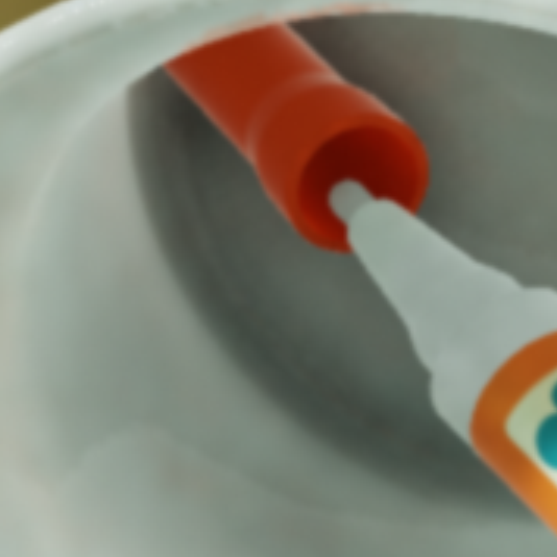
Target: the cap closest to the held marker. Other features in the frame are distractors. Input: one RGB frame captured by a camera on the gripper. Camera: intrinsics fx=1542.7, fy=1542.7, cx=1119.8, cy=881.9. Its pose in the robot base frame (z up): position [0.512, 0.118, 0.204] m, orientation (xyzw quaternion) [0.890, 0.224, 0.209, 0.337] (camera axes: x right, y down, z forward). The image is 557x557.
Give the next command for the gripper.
Tilt the held marker's back end 4 degrees towards the camera, pivoting on its leading end. Shift the held marker 2.5 mm away from the camera. Then guide it straight in.
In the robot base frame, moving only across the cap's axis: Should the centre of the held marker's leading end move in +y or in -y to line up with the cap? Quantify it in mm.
+y, 0.1 mm
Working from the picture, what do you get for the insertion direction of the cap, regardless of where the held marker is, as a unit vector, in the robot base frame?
[-0.65, 0.00, -0.76]
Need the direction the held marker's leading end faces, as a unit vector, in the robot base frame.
[-0.69, 0.04, -0.72]
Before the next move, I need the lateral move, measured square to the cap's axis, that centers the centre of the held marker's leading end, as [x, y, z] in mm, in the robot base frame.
[2.3, 0.1, -2.0]
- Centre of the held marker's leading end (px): x=341, y=191
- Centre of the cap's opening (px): x=359, y=185
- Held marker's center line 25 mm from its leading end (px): x=507, y=361
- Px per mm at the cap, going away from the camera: 8.4
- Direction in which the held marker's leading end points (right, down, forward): [-0.70, -0.70, 0.12]
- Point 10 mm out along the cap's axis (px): x=420, y=247
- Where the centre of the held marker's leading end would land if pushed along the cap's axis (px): x=331, y=182
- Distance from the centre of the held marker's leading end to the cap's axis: 3.1 mm
